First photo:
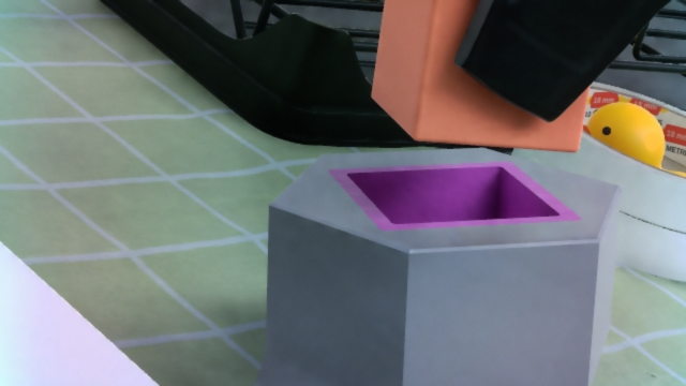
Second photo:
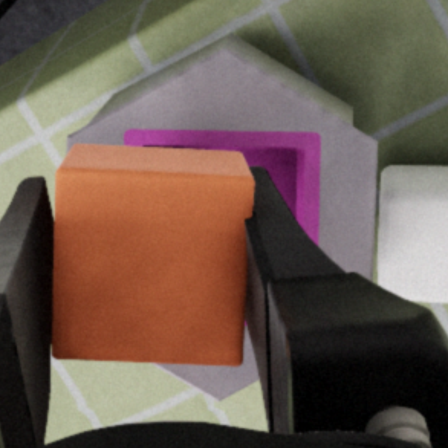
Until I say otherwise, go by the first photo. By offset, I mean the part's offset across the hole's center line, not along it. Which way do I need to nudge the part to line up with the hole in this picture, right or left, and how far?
Left, 3.7 mm
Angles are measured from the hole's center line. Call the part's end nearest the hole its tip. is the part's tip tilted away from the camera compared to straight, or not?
no
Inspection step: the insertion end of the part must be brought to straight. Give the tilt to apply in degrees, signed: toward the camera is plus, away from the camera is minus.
-2°
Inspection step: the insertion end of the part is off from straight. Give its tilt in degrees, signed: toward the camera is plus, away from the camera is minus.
2°
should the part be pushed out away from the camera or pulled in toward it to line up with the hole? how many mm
pushed out away from the camera, 14.6 mm
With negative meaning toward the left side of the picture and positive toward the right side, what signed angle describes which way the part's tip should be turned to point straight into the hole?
+6°
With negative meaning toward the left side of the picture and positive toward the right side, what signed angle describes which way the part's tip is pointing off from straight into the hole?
-6°
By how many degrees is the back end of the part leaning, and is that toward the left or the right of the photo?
6°, toward the right.
